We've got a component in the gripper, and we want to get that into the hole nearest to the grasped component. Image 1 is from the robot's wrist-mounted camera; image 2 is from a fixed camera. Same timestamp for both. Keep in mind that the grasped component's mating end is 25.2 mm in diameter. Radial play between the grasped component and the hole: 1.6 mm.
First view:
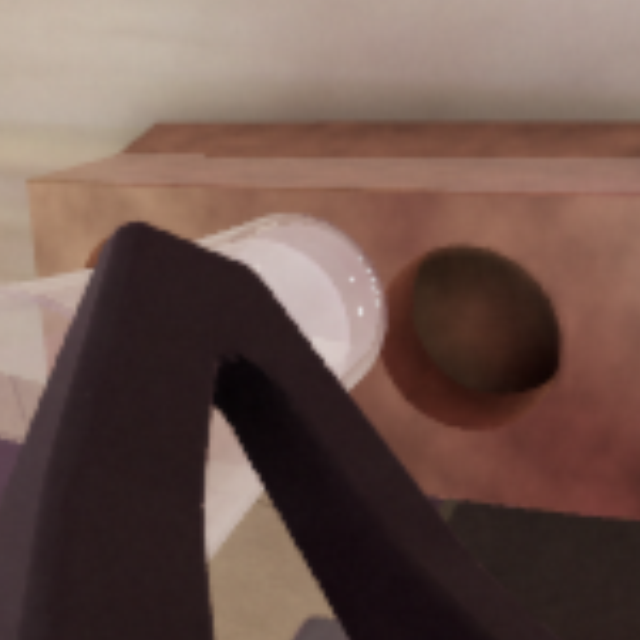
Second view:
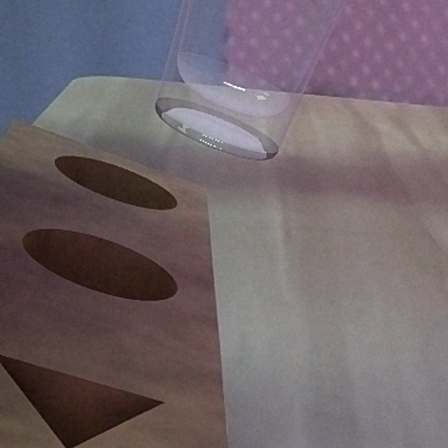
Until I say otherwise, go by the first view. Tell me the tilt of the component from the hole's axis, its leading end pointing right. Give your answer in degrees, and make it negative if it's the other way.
-2

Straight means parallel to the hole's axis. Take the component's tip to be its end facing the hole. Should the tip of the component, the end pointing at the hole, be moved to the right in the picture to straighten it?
Yes

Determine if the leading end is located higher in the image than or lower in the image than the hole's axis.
Higher

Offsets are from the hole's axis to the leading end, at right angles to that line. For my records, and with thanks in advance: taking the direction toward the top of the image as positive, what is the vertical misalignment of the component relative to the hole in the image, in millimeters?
+11.3 mm

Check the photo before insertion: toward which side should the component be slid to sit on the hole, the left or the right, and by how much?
The right, 14.0 mm

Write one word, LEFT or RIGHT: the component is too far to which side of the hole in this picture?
LEFT

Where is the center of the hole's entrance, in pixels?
x=466, y=340

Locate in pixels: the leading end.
x=302, y=303

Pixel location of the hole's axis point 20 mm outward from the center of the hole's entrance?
x=418, y=388

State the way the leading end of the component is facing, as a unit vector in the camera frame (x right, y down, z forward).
[0.52, -0.14, 0.84]

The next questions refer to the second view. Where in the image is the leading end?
x=214, y=135

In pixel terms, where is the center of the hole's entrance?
x=102, y=263

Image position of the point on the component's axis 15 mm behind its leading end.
x=242, y=58

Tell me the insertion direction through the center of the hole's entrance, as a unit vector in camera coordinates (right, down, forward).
[-0.39, 0.85, 0.35]

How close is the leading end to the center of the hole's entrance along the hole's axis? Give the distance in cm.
2.67 cm

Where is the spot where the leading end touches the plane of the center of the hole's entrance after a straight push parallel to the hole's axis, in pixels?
x=169, y=262

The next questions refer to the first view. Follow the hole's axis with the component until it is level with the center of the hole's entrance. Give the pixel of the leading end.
x=382, y=252
